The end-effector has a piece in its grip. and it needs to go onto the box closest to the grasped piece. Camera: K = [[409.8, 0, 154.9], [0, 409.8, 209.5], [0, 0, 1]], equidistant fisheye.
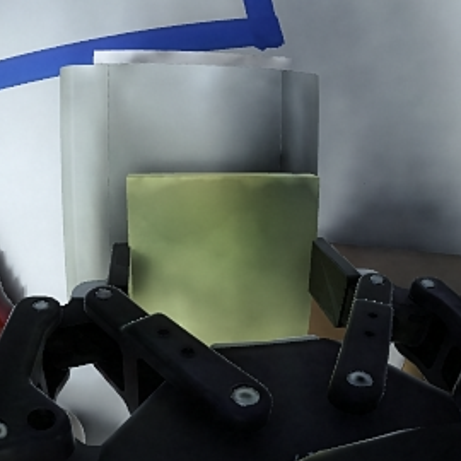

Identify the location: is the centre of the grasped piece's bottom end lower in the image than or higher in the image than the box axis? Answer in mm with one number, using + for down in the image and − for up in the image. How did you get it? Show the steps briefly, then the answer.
Leading end at (222, 263), box at (194, 195)
Gap along the axis ≈ 4.5 mm
Pushed straight on, it lands at (220, 260)
Its miss has a component of 66.1 px down in the image
Scale that way ≈ 2.33 px/mm
Offset = 66.1 / 2.33 = 28.4 mm
Final answer: 28.4
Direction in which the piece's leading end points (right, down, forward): [-0.03, -0.17, 0.98]
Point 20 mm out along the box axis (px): (202, 202)
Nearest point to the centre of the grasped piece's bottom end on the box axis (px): (196, 196)
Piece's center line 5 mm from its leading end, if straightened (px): (224, 267)
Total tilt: 1°
